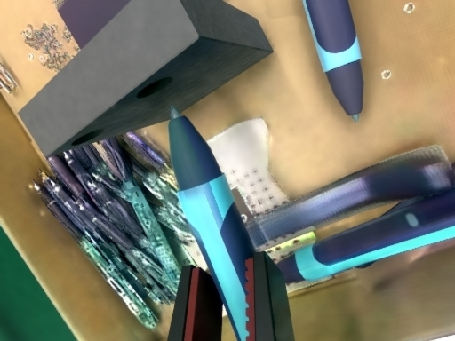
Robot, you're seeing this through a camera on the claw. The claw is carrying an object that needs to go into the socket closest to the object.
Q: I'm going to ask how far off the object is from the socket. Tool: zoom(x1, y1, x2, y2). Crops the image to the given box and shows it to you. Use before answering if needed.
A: zoom(80, 50, 240, 210)
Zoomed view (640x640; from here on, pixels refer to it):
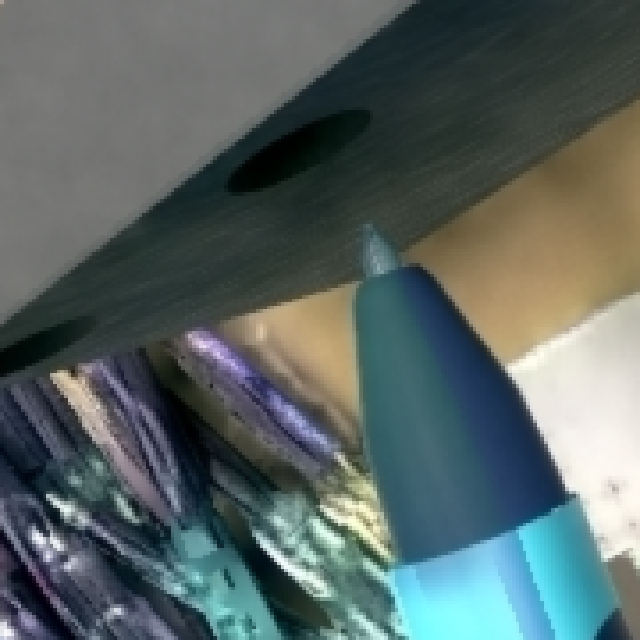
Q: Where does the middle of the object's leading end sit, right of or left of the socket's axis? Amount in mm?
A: Right, 2 mm
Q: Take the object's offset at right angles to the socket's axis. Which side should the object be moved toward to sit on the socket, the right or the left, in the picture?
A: left
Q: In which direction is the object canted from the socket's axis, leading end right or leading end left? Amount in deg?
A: Right, 10 deg
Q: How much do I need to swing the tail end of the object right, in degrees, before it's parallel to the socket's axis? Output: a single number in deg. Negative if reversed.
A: 10
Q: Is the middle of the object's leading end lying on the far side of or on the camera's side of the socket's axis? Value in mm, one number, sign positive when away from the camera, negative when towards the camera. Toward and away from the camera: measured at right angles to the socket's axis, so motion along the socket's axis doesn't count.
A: 7
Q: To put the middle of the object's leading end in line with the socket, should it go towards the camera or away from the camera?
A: Towards
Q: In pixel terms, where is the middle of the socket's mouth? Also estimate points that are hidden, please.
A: [299, 152]
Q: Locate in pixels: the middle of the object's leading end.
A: [368, 224]
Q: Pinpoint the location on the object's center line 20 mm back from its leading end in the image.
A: [440, 421]
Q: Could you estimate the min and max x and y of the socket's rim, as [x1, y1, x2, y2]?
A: [225, 108, 372, 194]
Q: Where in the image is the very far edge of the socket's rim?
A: [309, 168]
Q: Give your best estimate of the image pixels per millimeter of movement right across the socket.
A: 11.2
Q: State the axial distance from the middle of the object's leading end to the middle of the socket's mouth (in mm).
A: 7 mm
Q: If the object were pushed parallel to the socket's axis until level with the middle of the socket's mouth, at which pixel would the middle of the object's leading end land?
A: [329, 156]
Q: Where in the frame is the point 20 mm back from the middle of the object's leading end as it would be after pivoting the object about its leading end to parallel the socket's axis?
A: [471, 407]
